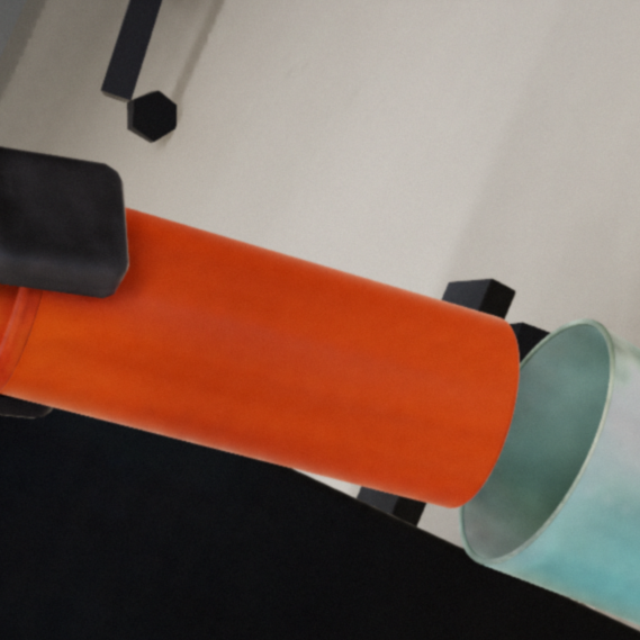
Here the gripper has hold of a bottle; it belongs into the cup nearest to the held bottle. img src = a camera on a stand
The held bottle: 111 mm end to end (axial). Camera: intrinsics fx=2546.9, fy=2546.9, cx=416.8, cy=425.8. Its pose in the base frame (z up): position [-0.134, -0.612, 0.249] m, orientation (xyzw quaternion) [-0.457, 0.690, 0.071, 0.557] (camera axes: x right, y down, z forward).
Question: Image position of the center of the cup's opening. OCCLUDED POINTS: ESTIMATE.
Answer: (533, 440)
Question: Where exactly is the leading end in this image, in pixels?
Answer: (477, 413)
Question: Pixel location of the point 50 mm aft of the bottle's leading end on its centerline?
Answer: (206, 339)
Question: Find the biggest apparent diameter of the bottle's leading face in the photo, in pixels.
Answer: 197 px
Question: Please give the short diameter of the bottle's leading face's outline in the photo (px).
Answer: 71 px
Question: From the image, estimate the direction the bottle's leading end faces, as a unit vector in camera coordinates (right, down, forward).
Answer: [0.91, 0.25, 0.34]
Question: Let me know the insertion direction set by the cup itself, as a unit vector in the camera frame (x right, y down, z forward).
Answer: [0.83, 0.41, 0.37]
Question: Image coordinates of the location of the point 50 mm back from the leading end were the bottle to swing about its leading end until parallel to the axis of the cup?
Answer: (228, 288)
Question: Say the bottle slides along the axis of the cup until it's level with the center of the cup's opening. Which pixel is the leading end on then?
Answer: (533, 441)
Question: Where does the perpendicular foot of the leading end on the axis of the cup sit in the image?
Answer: (477, 411)
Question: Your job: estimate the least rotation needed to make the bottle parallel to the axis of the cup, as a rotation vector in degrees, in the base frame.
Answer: [9, 6, 0]
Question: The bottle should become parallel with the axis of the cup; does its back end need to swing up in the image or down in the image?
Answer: Up
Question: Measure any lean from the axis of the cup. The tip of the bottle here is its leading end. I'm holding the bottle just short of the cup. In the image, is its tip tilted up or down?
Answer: Up
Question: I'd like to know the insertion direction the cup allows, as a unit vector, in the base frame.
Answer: [0.00, 0.00, -1.00]
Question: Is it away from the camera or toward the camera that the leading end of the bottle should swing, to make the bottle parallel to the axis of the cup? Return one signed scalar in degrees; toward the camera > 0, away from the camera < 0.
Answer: -1
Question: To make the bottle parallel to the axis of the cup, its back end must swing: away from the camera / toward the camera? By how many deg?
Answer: Toward, 1 degree
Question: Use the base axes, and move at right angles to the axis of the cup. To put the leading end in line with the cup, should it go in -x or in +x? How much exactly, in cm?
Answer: +x, 0.06 cm
